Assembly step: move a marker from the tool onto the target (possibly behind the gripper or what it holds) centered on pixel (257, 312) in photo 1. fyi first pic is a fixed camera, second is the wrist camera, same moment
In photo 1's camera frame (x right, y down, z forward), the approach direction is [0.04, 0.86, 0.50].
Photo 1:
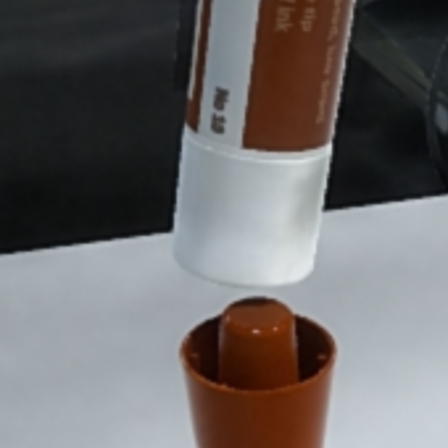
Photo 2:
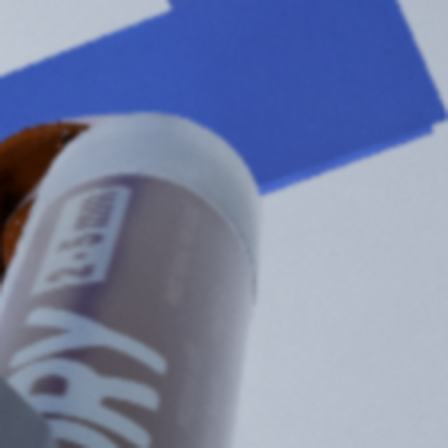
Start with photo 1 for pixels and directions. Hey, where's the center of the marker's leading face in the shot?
(241, 259)

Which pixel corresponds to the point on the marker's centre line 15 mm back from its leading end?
(256, 145)

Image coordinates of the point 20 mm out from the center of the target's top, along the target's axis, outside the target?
(254, 159)

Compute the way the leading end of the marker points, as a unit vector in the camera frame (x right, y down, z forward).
[-0.10, 0.89, 0.43]

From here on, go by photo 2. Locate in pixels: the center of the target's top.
(53, 250)

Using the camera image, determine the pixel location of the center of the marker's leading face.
(150, 221)

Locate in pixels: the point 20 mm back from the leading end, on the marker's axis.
(128, 303)

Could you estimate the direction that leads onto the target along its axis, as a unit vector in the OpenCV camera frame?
[0.21, -0.09, 0.97]

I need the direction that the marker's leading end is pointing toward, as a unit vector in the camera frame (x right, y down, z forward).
[0.10, -0.22, 0.97]

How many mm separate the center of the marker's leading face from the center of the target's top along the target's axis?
3 mm

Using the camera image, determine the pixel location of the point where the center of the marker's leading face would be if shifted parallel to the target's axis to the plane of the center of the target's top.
(156, 215)

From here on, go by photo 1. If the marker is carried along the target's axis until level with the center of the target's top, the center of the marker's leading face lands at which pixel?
(242, 277)

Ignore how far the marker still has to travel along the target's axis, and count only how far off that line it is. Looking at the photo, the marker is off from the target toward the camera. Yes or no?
No

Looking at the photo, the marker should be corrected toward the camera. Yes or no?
Yes

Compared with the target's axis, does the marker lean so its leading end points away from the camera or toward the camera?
Toward

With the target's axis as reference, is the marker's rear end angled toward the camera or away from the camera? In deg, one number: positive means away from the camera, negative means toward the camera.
5

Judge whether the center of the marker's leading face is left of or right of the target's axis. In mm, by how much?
Left, 2 mm

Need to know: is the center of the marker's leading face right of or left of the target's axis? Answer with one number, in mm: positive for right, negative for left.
-2

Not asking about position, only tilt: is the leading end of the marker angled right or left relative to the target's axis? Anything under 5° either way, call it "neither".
Left
